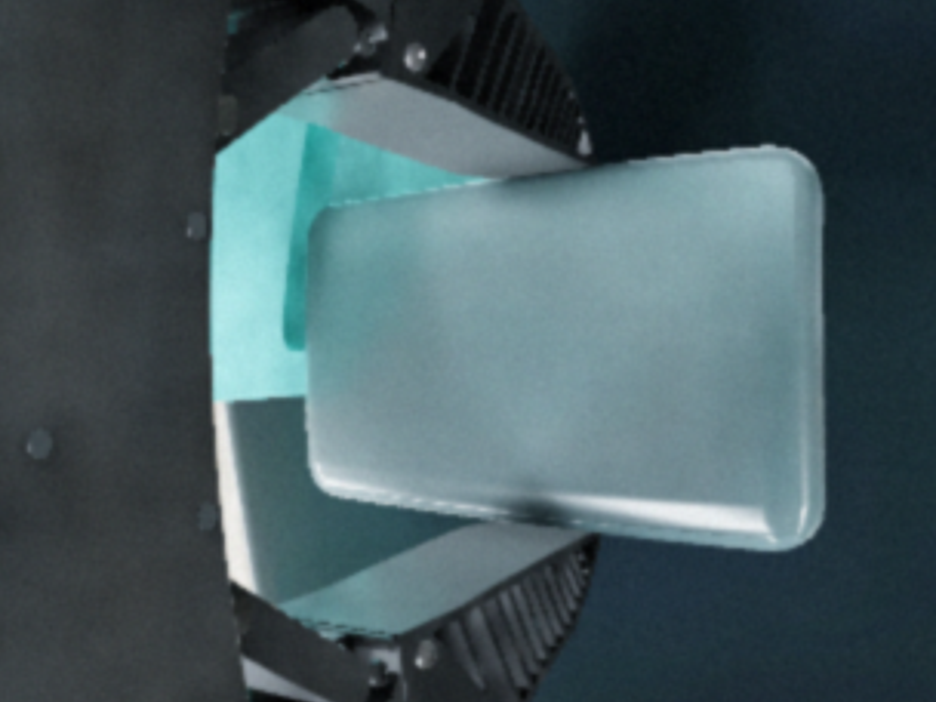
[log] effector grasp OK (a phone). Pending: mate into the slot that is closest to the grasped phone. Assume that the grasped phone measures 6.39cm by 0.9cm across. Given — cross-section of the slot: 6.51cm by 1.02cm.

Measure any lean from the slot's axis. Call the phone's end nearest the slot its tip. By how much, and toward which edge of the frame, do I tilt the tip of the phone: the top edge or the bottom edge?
12° toward the top edge
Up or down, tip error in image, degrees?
Down 12°
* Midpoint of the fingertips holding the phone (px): (556, 348)
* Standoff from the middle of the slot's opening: 8 mm
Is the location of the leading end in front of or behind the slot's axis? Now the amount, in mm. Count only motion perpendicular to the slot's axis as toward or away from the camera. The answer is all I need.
6 mm behind
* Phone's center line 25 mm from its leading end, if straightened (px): (375, 374)
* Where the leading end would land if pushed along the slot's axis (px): (295, 343)
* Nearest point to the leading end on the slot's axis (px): (329, 214)
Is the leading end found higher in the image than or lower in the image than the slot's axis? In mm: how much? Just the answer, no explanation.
30 mm lower
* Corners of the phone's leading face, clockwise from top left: (304, 223), (325, 225), (327, 474), (306, 476)
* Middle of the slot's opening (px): (311, 210)
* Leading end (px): (312, 350)
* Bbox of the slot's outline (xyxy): [282, 67, 346, 350]
